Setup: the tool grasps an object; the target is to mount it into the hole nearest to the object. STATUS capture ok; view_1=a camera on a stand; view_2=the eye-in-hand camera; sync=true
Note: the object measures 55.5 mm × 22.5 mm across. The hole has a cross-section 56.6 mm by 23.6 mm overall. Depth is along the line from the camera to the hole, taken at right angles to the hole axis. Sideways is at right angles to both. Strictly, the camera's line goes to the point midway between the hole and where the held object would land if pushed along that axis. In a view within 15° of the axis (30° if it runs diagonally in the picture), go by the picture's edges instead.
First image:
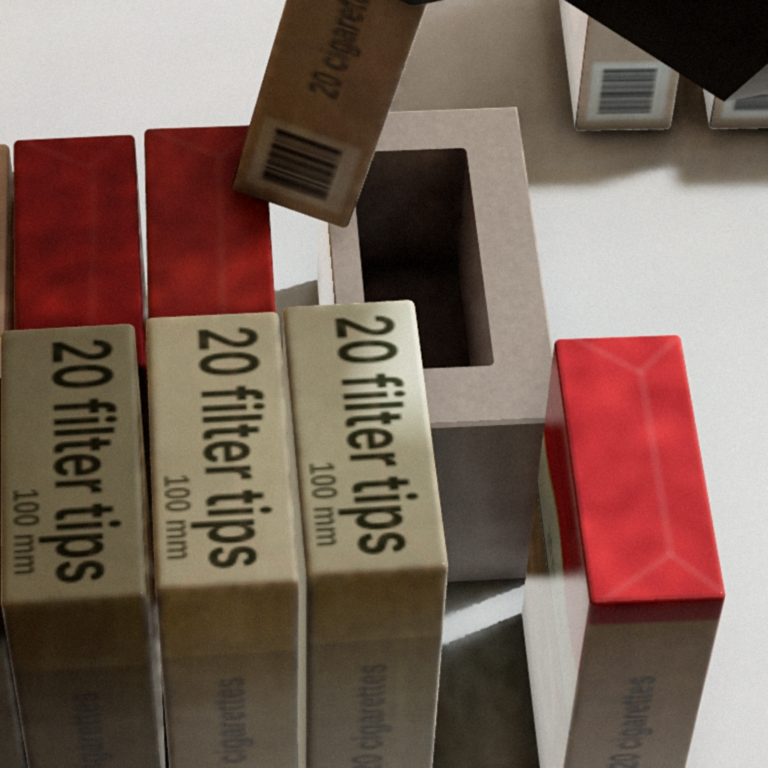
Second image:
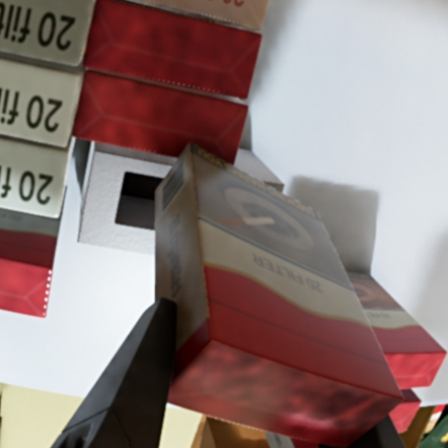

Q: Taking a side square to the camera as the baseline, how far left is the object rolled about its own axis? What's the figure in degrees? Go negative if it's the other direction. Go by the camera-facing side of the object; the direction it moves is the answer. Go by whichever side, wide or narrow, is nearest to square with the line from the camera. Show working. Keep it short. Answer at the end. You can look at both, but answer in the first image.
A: Across its leading end, its midline runs from [270, 85] to [383, 125]
Square to the camera, that would run from [269, 86] to [383, 124]
So it's rolled about 1° left
Answer: 1
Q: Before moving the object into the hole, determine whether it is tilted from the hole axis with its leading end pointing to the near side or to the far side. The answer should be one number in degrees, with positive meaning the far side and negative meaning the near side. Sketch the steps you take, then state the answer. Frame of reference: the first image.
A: Leading end at [326, 105]
20 mm back along its center line: [349, 34]
If it were straight, that would be at [327, 28]
The difference has a component of 3.5 px to the near side
At about 3.87 px/mm, that's 3.5 / 3.87 = 0.9 mm
Its tail end leans asin(0.9 / 20) = 3° that way, so its leading end points to the far side
Answer: 3
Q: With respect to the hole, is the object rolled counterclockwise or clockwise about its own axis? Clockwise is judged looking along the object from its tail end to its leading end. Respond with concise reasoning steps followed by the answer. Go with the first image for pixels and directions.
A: Across its leading end, its midline runs from [270, 85] to [383, 125]
Matched to the hole, that would run from [268, 99] to [384, 111]
So it's rolled about 18° clockwise
Answer: Clockwise
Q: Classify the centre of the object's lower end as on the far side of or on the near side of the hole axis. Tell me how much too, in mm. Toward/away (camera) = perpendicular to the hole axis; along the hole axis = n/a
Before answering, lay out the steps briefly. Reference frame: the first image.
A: The first image: leading end at [326, 105], hole at [420, 255]
The second image: leading end at [239, 202], hole at [186, 209]
Let g be the gap along the axis, d the offset away from the first image's camera, and s the offset to the right in the first image
s ≈ -18.9 mm
In the first image it looks 27.3 mm out along the axis: 0.65 g + 0.76 d + 0.02 s = 27.3
In the second image it looks 18.1 mm across the axis (right is positive): 0.78 d - 0.62 s = 18.1
Solving: g = 33.0 mm, d = 8.2 mm
Answer: Far side, 8.2 mm
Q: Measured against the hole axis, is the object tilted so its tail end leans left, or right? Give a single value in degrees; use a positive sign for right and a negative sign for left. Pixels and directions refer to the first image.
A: 12
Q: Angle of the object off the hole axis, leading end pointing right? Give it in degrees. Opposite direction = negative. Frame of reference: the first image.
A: -12
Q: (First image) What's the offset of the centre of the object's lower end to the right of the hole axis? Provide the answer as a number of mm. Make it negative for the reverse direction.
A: -18.9
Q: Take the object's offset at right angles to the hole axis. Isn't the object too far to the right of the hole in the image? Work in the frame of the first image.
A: No
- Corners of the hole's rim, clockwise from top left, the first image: [350, 152], [466, 147], [494, 365], [370, 371]
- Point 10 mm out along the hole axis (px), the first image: [422, 221]
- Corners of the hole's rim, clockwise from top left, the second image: [124, 170], [257, 193], [243, 243], [113, 224]
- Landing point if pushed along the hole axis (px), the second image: [219, 172]
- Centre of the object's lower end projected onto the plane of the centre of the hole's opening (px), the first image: [325, 221]
